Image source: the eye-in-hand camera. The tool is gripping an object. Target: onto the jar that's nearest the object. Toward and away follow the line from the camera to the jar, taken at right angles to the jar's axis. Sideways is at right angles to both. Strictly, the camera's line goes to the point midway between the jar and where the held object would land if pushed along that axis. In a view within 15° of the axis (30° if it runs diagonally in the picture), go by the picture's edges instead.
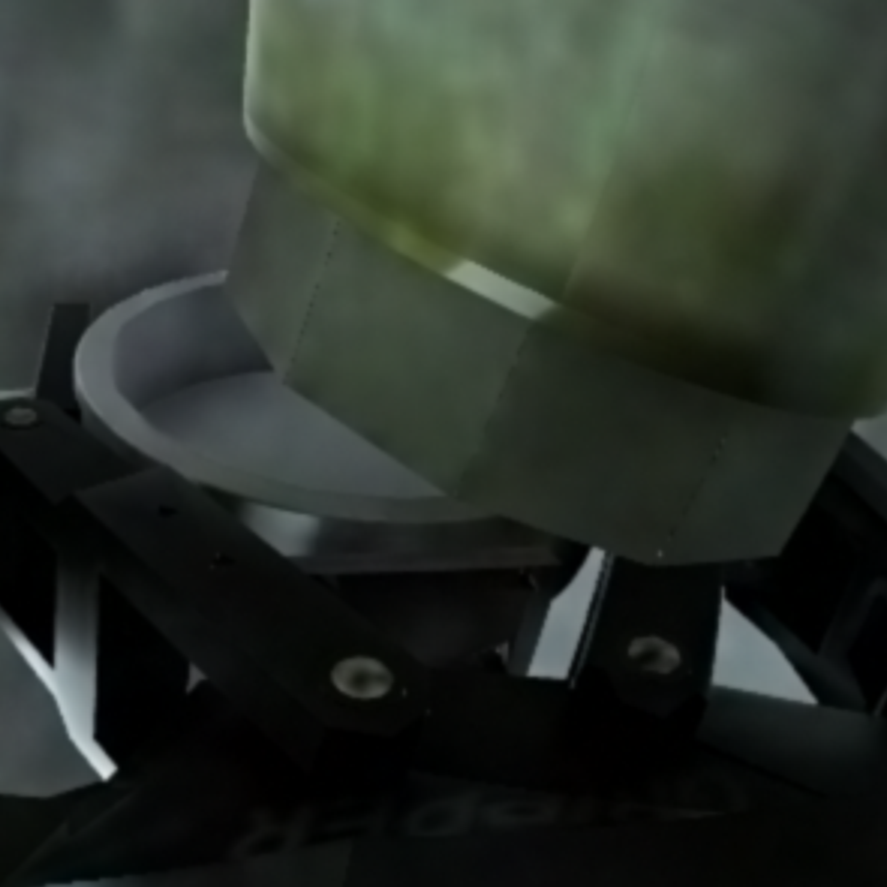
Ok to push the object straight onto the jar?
No. Swing the object's rear end 12 degrees to the left, pivoting on its leading end. Move the object 19.4 mm to the right and 21.6 mm toward the viewer. Then push it straight on.
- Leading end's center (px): x=353, y=363
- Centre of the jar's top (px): x=527, y=363
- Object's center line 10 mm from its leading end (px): x=344, y=429
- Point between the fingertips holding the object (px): x=304, y=342
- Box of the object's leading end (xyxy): [74, 267, 624, 520]
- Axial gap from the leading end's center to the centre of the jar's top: 17.7 mm
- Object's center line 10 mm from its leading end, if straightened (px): x=329, y=424
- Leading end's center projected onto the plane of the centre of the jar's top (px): x=398, y=244
